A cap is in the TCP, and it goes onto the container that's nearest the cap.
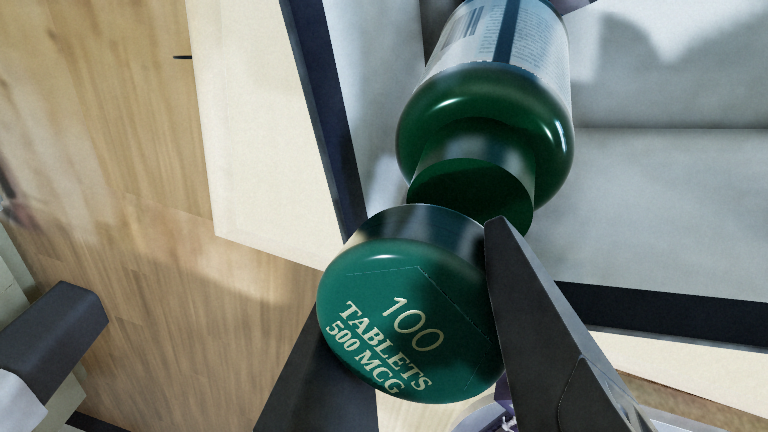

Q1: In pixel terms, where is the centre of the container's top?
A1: [467, 211]
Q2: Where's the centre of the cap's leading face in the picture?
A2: [427, 281]
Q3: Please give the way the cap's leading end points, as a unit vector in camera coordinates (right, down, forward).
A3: [0.31, -0.44, 0.84]
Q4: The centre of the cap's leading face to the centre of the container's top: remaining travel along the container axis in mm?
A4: 20 mm
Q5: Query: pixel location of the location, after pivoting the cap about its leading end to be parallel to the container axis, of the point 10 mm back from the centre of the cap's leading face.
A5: [418, 316]
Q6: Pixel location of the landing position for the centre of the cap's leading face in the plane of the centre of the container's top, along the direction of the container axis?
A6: [443, 223]
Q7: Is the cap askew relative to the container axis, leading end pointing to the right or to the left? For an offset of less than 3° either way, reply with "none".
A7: Right
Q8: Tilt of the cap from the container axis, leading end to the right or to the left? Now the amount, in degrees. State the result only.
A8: 4° right
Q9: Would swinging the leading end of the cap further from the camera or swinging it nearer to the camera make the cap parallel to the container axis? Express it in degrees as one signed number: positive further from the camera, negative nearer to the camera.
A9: -13
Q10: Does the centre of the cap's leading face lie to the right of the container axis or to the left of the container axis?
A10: Left
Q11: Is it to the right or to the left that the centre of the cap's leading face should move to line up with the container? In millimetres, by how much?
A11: 5 mm right
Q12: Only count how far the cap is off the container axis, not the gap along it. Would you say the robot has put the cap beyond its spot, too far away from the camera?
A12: Yes
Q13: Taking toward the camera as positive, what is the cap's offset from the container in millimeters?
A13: -6 mm
